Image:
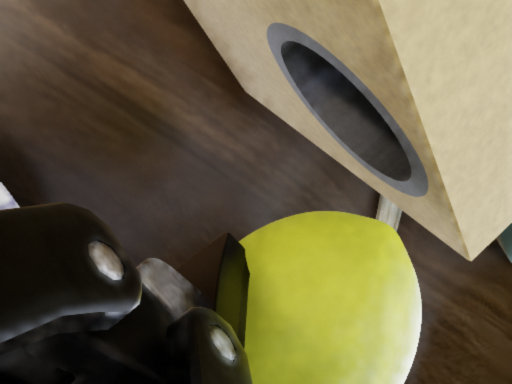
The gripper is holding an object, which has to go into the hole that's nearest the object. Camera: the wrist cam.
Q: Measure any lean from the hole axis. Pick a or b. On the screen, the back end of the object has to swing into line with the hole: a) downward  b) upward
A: b

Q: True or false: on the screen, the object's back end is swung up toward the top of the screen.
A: False

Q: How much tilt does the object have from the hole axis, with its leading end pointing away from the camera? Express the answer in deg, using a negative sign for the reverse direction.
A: 7

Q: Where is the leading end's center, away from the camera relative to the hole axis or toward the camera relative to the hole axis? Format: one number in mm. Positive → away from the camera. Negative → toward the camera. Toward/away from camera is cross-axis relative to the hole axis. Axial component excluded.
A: -20.7

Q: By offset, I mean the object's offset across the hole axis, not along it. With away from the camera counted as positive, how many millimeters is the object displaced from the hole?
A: -20.7 mm

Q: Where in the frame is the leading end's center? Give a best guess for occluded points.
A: (391, 228)

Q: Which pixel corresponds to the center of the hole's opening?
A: (343, 113)

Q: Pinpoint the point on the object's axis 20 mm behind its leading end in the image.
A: (332, 294)

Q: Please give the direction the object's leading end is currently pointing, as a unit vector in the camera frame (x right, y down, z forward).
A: [0.69, -0.70, 0.18]

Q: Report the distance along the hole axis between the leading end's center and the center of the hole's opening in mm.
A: 15.8 mm

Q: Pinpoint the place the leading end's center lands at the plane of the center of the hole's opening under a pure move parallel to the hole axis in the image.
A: (442, 180)

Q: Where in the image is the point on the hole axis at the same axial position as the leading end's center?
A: (300, 153)
